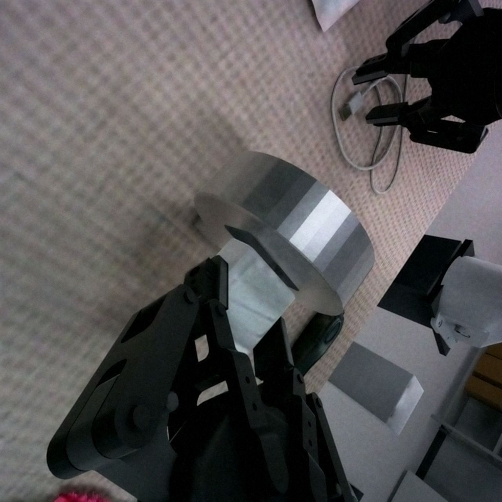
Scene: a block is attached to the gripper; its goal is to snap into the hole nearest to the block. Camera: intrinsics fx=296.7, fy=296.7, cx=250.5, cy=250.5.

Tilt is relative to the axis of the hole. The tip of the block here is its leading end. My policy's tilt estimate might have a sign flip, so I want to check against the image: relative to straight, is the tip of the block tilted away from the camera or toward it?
The tip is tilted toward the camera.
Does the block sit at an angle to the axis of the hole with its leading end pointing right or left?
right
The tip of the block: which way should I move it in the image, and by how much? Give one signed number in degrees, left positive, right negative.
3°
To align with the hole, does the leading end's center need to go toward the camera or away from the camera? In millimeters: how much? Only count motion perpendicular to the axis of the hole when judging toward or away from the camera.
Can't tell exactly from this view: probably between 8.0 mm toward and 3.0 mm away. A closer look or another angle would help.
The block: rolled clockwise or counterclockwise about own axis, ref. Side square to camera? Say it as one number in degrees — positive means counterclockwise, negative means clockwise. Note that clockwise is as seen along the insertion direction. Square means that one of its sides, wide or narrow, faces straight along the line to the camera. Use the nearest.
-35
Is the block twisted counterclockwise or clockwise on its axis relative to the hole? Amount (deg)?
counterclockwise, 4°
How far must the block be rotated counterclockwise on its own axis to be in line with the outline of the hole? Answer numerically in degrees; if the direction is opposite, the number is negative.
-4
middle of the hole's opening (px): (262, 259)
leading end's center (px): (265, 267)
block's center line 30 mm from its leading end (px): (232, 304)
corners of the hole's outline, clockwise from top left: (221, 223), (252, 232), (302, 293), (269, 277)
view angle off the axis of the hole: 76°
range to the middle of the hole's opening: 18.4 cm
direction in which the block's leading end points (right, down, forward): [0.66, -0.73, 0.17]
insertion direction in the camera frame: [0.62, -0.75, 0.23]
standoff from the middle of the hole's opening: 2.5 mm
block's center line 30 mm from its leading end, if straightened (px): (234, 305)
